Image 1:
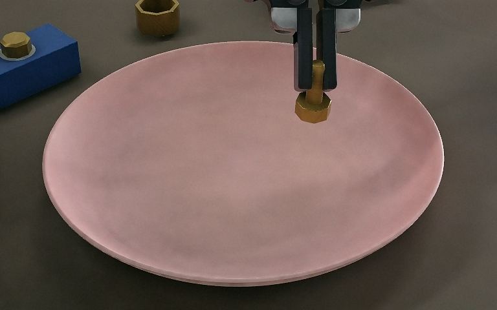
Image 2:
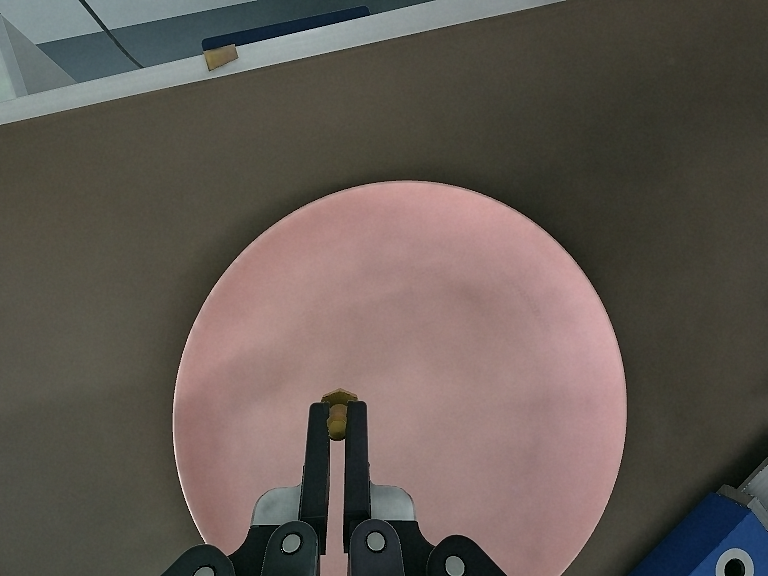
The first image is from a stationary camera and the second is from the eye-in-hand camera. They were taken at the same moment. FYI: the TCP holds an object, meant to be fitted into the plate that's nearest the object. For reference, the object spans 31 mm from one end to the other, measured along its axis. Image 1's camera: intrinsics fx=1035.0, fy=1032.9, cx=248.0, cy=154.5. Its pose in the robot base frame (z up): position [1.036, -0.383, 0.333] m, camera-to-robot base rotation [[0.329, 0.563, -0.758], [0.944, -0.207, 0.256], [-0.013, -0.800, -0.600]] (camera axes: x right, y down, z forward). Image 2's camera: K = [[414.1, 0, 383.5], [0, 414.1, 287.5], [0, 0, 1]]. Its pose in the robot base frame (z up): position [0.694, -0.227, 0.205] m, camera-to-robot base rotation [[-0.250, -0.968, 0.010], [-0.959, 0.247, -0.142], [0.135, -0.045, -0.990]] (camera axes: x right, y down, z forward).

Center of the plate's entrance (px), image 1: (241, 143)
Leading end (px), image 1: (312, 114)
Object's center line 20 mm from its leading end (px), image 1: (315, 81)
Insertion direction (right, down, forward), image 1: [0.01, 0.80, 0.60]
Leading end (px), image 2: (339, 411)
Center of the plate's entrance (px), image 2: (419, 408)
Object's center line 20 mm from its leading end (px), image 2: (338, 421)
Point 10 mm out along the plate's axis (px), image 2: (424, 414)
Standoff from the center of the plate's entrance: 18 mm
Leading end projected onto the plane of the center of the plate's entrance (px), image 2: (338, 400)
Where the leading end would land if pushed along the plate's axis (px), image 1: (311, 145)
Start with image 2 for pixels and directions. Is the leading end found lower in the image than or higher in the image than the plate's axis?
Higher
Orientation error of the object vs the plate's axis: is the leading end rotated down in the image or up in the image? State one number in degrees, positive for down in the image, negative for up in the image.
+4.2
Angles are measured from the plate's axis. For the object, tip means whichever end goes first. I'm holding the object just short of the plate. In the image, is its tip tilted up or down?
Down
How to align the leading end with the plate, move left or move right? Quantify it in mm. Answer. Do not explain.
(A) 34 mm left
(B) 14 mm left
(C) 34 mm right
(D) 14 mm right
C
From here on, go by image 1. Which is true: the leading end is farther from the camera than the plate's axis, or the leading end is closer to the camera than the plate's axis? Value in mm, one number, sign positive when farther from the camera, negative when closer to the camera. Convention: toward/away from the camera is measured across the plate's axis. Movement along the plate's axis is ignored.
-1
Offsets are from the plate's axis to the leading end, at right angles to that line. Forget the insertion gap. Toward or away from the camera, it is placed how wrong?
Too much toward the camera
